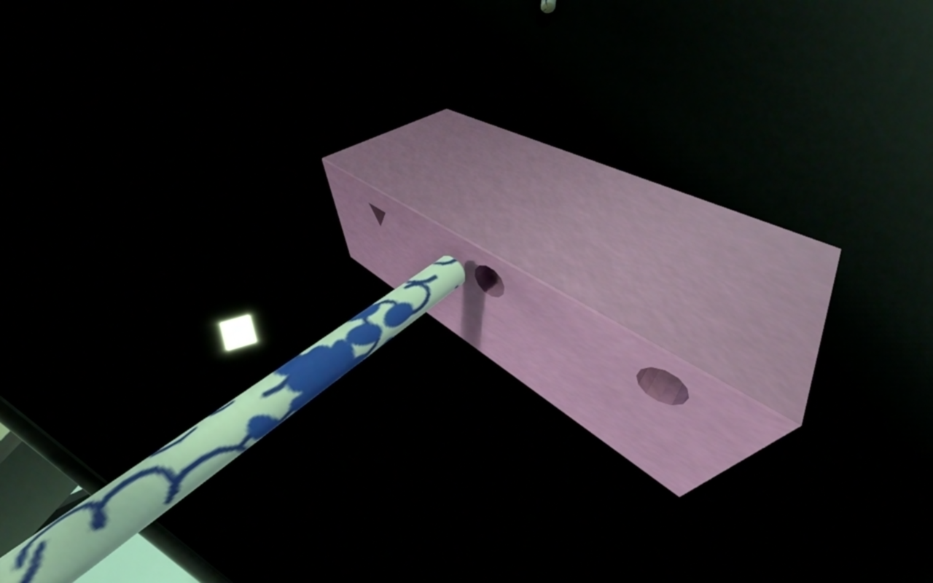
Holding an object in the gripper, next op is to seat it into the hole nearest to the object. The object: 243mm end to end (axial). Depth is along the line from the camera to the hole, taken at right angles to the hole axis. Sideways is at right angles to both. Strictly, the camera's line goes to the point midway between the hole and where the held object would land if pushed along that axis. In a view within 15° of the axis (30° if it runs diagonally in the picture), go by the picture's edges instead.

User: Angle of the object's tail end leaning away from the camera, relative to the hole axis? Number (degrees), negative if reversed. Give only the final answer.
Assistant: 1.1

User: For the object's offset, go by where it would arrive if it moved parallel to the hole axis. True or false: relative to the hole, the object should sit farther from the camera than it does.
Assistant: True

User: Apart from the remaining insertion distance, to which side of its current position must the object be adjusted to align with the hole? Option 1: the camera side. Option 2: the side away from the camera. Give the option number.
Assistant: 2

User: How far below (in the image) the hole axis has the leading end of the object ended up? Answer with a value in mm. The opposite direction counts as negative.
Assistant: -7

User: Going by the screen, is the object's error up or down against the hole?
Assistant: The error is up on the screen.

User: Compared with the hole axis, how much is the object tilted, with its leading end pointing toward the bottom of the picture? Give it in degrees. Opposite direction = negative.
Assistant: 0.9
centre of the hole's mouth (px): [489, 281]
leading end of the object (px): [455, 268]
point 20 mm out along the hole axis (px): [427, 333]
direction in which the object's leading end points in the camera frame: [0.68, -0.53, 0.51]
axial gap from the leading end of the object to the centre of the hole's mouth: 7 mm
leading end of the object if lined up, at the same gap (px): [470, 297]
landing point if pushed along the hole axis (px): [475, 253]
